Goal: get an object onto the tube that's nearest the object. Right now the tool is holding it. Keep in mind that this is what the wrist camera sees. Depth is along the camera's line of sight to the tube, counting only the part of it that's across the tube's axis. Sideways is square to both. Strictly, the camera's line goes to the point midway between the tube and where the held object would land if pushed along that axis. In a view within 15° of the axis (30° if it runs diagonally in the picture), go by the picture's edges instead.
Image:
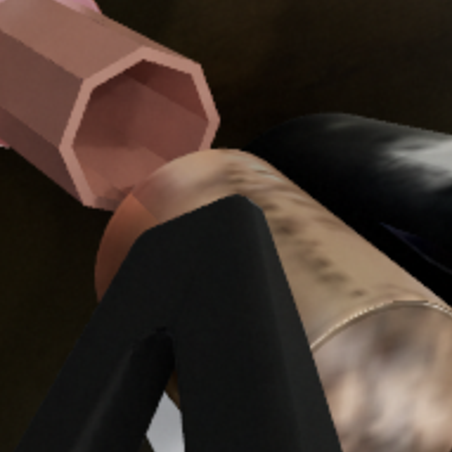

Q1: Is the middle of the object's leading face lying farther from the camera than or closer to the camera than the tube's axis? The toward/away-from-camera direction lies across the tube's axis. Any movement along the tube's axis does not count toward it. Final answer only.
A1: farther
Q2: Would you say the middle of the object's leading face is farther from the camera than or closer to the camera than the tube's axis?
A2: farther
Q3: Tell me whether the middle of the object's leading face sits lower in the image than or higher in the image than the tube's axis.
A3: lower
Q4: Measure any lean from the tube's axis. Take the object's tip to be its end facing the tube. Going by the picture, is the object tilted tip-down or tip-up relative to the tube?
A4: tip-up
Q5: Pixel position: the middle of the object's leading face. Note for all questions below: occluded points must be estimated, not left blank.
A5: (196, 249)
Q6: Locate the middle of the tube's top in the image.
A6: (142, 133)
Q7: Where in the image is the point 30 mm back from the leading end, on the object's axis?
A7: (338, 389)
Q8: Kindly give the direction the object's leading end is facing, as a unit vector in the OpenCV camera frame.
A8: [-0.50, -0.36, 0.79]
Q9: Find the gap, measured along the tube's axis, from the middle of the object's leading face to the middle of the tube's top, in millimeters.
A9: 6.7 mm
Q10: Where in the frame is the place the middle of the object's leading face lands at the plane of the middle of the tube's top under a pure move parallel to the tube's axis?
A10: (168, 228)
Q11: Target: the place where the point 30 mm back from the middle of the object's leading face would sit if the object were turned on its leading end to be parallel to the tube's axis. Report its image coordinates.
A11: (354, 365)
